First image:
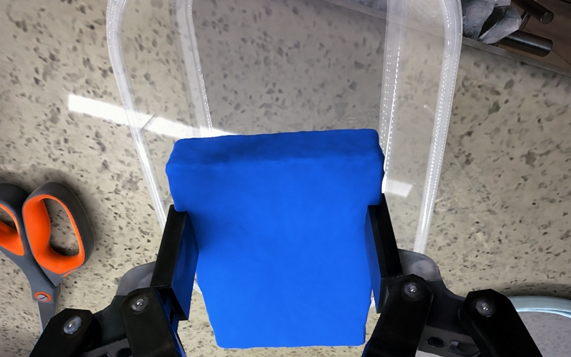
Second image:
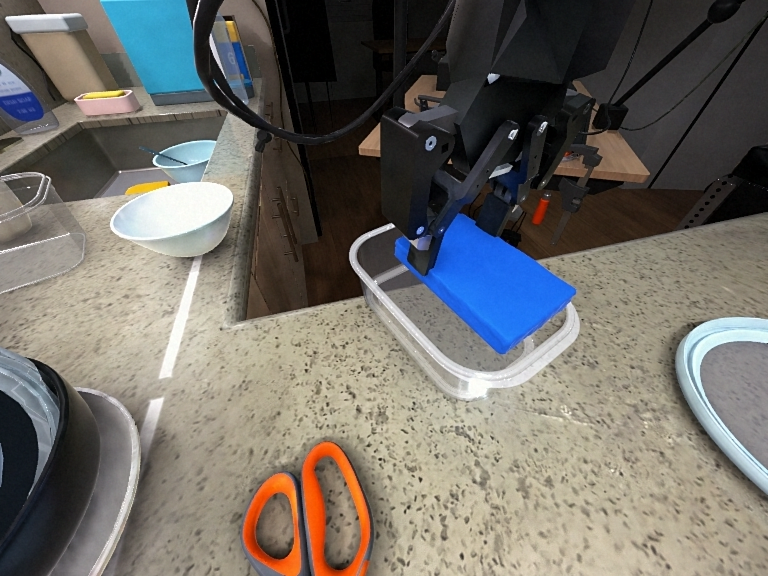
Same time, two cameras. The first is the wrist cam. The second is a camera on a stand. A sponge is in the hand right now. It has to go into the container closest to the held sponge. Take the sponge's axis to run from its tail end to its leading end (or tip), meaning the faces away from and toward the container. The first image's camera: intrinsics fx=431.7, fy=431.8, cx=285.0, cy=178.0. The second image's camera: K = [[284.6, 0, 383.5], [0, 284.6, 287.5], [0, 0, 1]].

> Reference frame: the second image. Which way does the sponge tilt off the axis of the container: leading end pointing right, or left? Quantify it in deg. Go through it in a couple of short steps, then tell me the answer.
Leading end at (473, 278)
10 mm back along its center line: (477, 269)
If it were straight, that would be at (476, 269)
The difference has a component of 0.6 px right
At about 1.4 px/mm, that's 0.6 / 1.4 = 0.4 mm
Its tail end leans asin(0.4 / 10) = 2° that way, so its leading end points left
Answer: 2° left

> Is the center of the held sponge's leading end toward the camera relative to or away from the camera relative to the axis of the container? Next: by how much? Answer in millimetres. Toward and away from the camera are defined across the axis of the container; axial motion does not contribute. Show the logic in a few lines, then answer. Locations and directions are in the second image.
The second image: leading end at (473, 278), container at (450, 273)
The first image: leading end at (284, 242), container at (288, 175)
Let g be the gap along the axis, d the offset away from the second image's camera, and s the offset to the right in the second image
s ≈ 18.7 mm
In the second image it looks -0.7 mm out along the axis: 0.74 g + 0.67 d - 0.03 s = -0.7
In the first image it looks 29.0 mm out along the axis: 0.58 g - 0.56 d + 0.59 s = 29.0
Solving: g = 14.9 mm, d = -16.7 mm
Answer: 16.7 mm toward

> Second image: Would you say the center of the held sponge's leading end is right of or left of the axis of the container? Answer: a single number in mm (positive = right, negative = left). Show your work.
Leading end at (473, 278), container at (450, 273)
Gap along the axis ≈ 14.8 mm
Pushed straight in, it lands at (470, 291)
Its miss has a component of 23.1 px right
Scale that way ≈ 1.24 px/mm
Offset = 23.1 / 1.24 = 18.6 mm
Answer: 18.6
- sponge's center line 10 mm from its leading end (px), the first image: (284, 259)
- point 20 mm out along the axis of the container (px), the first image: (286, 205)
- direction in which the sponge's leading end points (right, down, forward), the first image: [0.03, -0.61, 0.79]
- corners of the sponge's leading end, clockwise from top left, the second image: (392, 254), (456, 227), (569, 306), (499, 357)
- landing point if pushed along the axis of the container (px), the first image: (286, 219)
